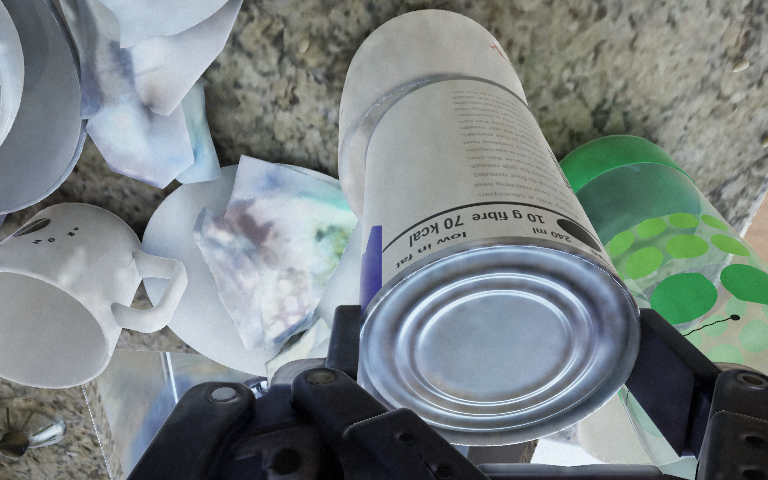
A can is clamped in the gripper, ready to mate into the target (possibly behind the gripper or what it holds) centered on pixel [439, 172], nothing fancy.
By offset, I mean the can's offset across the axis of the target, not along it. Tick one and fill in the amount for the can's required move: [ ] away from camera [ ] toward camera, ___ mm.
Away from camera, 6.7 mm
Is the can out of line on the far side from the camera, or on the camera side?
On the camera side, 6.7 mm.
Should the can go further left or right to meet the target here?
left
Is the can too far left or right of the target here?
right
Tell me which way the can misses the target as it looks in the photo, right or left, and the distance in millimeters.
Right, 6.8 millimeters
